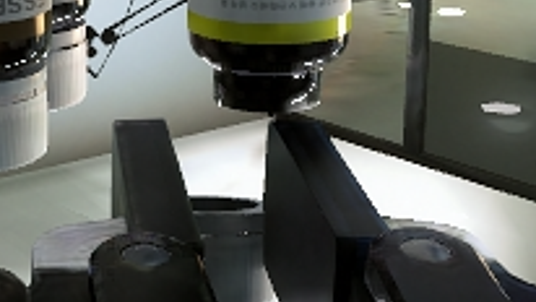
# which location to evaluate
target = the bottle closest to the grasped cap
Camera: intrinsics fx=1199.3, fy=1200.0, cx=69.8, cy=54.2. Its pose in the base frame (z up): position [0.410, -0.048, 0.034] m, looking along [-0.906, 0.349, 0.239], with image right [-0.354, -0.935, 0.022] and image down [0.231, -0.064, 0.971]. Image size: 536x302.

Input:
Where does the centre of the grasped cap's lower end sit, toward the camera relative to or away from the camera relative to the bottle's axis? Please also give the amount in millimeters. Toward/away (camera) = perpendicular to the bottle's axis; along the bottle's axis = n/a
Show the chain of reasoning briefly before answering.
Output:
Leading end at (204, 203), bottle at (266, 97)
Gap along the axis ≈ 14.9 mm
Pushed straight on, it lands at (204, 107)
Its miss has a component of 10.7 px toward the camera
Scale that way ≈ 1.88 px/mm
Offset = 10.7 / 1.88 = 5.7 mm
So: 5.7 mm toward

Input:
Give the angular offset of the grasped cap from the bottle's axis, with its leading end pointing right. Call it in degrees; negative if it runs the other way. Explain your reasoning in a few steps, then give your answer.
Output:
Leading end at (204, 203)
10 mm back along its center line: (204, 270)
If it were straight, that would be at (203, 266)
The difference has a component of 0.6 px right
At about 6.7 px/mm, that's 0.6 / 6.7 = 0.1 mm
Its back end leans asin(0.1 / 10) = 1° that way, so its leading end points left
So: -1

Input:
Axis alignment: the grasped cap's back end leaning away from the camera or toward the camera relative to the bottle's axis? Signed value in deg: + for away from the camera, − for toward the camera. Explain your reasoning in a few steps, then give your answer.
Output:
Leading end at (204, 203)
10 mm back along its center line: (204, 270)
If it were straight, that would be at (203, 266)
The difference has a component of 6.3 px toward the camera
At about 2.74 px/mm, that's 6.3 / 2.74 = 2.3 mm
Its back end leans asin(2.3 / 10) = 13° that way, so its leading end points away from the camera
So: -13

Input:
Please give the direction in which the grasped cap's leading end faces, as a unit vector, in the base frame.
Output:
[-0.22, 0.06, -0.97]

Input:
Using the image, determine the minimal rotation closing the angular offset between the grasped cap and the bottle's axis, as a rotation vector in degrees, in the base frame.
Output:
[-3, -13, 0]

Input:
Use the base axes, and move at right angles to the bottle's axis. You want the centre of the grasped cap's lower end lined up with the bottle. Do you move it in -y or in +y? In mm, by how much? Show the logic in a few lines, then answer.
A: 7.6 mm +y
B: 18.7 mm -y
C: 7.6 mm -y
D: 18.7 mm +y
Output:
Move right ≈ 9.1 mm, along [-0.22, -0.97, 0.00]
Move away from the camera ≈ 5.7 mm, along [-0.97, 0.22, 0.00]
y: 9.1 × -0.97 + 5.7 × 0.22 = -7.6 mm
So: C

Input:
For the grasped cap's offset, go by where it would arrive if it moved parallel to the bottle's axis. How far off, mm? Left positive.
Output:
9.1 mm
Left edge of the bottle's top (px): (212, 97)
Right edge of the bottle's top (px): (321, 98)
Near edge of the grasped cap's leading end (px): (202, 213)
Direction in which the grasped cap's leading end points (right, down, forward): [0.00, -1.00, -0.01]
